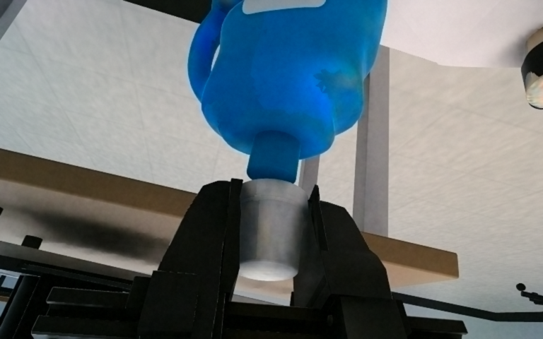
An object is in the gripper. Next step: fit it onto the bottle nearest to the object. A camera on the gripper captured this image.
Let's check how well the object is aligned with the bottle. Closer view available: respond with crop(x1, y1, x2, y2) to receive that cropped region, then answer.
crop(180, 139, 380, 339)
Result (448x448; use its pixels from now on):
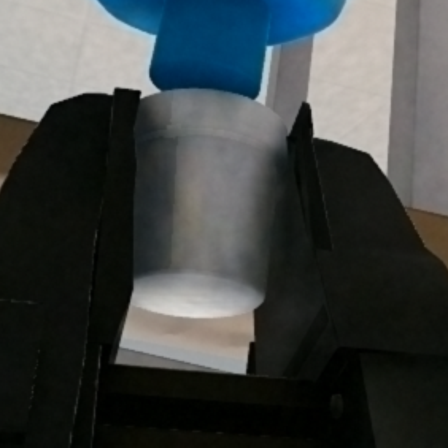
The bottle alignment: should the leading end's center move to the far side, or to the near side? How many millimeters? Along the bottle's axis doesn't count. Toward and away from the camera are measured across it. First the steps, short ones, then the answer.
Leading end at (201, 132), bottle at (203, 86)
Gap along the axis ≈ 3.5 mm
Pushed straight on, it lands at (205, 110)
Its miss has a component of 23.5 px to the far side
Scale that way ≈ 2.77 px/mm
Offset = 23.5 / 2.77 = 8.5 mm
Final answer: 8.5 mm to the near side
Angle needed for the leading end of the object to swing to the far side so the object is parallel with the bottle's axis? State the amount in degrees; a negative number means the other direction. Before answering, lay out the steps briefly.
If it were straight, the object would be seen about 69° from end-on
It's seen about 61° from end-on
Its back end leans 69 - 61 = 8° to the near side, so its leading end points to the far side
Final answer: -8
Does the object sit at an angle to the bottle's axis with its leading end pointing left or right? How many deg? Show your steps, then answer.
Leading end at (201, 132)
20 mm back along its center line: (193, 267)
If it were straight, that would be at (178, 271)
The difference has a component of 13.4 px right
At about 7.61 px/mm, that's 13.4 / 7.61 = 1.8 mm
Its back end leans asin(1.8 / 20) = 5° that way, so its leading end points left
Final answer: 5 degrees left
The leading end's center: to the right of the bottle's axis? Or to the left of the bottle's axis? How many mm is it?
0.8 mm right
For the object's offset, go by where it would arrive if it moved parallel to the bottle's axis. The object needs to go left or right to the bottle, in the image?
Left
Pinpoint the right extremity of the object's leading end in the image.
(287, 140)
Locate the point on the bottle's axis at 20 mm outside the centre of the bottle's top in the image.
(178, 229)
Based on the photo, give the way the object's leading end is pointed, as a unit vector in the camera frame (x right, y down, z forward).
[0.05, -0.83, 0.56]
